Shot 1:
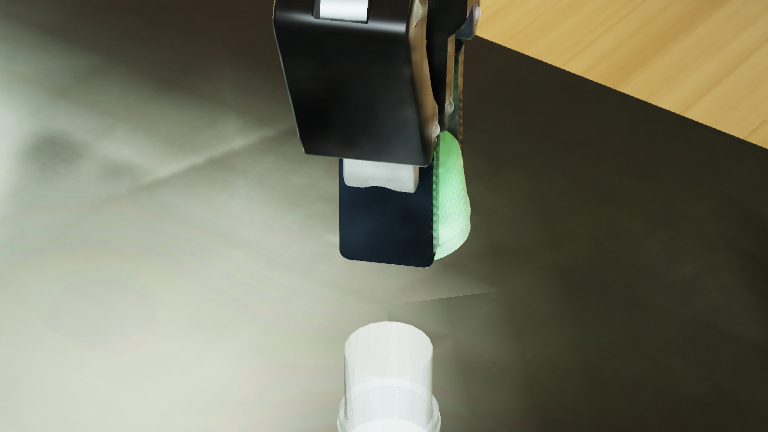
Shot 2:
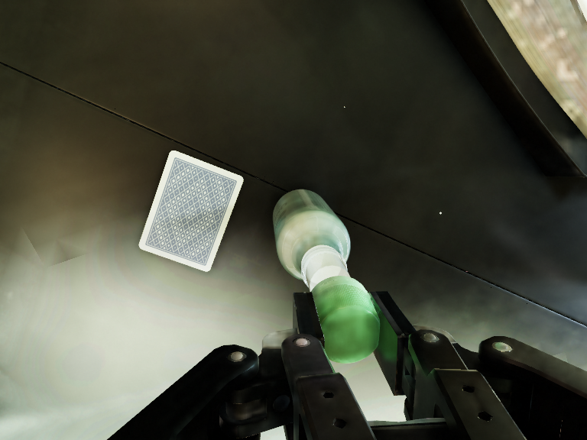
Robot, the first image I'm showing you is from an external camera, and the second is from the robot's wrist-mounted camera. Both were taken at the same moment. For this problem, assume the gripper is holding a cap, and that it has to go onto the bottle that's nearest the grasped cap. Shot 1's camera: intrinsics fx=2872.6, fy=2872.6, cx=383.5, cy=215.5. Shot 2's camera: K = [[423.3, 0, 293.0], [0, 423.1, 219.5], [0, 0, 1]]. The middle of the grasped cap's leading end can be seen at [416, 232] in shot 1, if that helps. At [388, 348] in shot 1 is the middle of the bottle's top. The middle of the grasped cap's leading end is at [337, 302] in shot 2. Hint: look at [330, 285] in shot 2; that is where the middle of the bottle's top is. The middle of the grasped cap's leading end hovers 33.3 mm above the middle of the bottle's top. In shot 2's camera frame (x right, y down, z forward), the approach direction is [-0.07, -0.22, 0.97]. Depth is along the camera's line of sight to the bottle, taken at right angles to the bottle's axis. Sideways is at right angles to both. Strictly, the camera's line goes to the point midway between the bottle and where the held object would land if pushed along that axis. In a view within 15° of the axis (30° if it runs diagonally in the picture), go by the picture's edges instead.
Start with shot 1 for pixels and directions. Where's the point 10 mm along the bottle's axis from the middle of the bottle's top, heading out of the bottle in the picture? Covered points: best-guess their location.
[388, 315]

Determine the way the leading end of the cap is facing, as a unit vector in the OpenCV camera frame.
[0.12, 0.81, 0.57]

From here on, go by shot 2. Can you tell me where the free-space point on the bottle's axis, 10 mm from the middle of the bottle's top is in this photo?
[334, 293]

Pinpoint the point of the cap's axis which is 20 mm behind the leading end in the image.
[346, 332]

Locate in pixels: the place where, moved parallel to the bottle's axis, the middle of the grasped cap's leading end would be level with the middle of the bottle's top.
[325, 274]

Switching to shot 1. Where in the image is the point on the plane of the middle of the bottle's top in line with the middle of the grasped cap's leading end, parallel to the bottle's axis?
[415, 344]

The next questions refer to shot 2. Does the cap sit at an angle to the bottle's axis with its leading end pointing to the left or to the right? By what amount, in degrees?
Right, 3°

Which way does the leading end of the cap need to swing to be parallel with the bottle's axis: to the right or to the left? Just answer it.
Left

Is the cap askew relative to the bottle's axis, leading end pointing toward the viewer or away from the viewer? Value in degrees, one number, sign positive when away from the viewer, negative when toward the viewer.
-7

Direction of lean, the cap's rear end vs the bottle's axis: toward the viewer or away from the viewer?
Away

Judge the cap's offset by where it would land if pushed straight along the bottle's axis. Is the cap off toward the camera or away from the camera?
toward the camera

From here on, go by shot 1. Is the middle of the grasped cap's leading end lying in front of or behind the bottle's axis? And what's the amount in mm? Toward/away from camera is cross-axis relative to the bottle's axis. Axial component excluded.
Behind, 1.6 mm

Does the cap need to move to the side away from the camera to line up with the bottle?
No

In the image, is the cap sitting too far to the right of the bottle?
Yes

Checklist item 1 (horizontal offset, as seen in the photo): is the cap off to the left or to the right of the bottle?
Right
